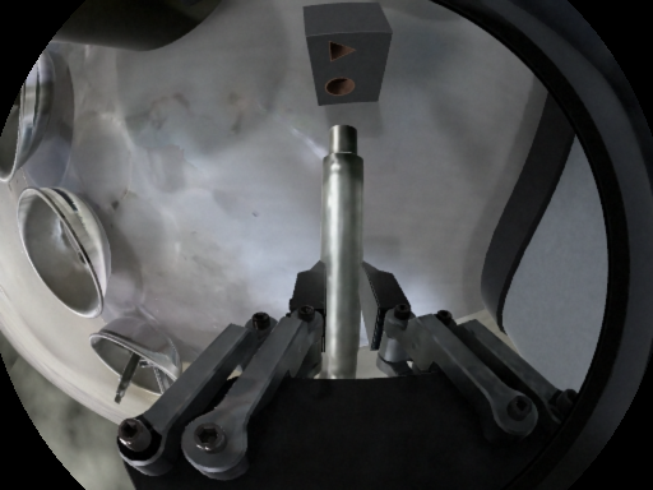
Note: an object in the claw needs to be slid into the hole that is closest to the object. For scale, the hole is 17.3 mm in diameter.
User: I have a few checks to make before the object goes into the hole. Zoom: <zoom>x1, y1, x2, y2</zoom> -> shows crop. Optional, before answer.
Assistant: <zoom>230, 20, 440, 230</zoom>
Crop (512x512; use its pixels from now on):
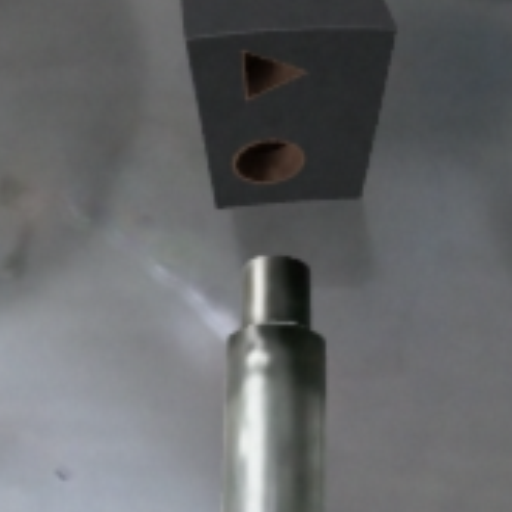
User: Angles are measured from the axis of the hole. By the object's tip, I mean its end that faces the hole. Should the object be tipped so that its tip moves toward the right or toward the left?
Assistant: Its tip should move toward the left.
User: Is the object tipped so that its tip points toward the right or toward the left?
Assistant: Its tip points toward the right.
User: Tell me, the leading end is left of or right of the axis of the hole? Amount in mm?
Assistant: left, 2.3 mm
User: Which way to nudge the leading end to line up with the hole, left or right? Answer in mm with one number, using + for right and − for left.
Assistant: 2.3
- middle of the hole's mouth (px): (268, 162)
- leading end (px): (276, 272)
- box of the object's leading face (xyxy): [242, 255, 310, 287]
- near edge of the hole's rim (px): (265, 142)
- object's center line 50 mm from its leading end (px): (274, 475)
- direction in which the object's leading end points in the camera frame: [0.02, -1.00, 0.03]
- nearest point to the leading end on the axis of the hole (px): (285, 271)
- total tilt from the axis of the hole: 7 degrees
